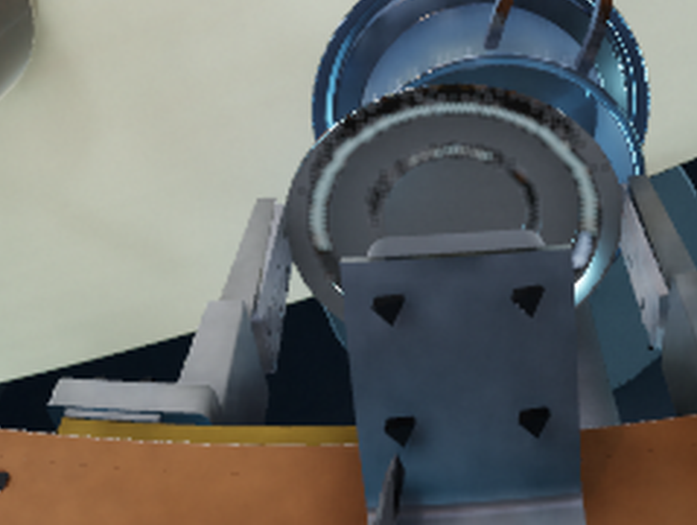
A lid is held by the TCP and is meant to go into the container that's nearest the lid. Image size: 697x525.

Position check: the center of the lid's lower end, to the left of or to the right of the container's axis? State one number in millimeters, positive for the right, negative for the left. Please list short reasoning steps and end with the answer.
Leading end at (453, 214), container at (497, 197)
Gap along the axis ≈ 5.8 mm
Pushed straight in, it lands at (452, 201)
Its miss has a component of 44.4 px to the left
Scale that way ≈ 4.36 px/mm
Offset = 44.4 / 4.36 = 10.2 mm
Answer: -10.2
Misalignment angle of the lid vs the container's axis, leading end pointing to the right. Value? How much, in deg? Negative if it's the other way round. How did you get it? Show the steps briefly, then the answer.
Leading end at (453, 214)
10 mm back along its center line: (455, 241)
If it were straight, that would be at (455, 237)
The difference has a component of 1.0 px to the left
At about 4.68 px/mm, that's 1.0 / 4.68 = 0.2 mm
Its rear end leans asin(0.2 / 10) = 1° that way, so its leading end points to the right
Answer: 1
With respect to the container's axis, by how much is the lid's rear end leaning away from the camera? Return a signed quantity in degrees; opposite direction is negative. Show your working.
Leading end at (453, 214)
10 mm back along its center line: (455, 241)
If it were straight, that would be at (455, 237)
The difference has a component of 4.0 px further from the camera
At about 3.92 px/mm, that's 4.0 / 3.92 = 1.0 mm
Its rear end leans asin(1.0 / 10) = 6° that way, so its leading end points nearer to the camera
Answer: 6
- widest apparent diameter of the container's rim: 280 px
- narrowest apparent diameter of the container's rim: 240 px
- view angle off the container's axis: 30°
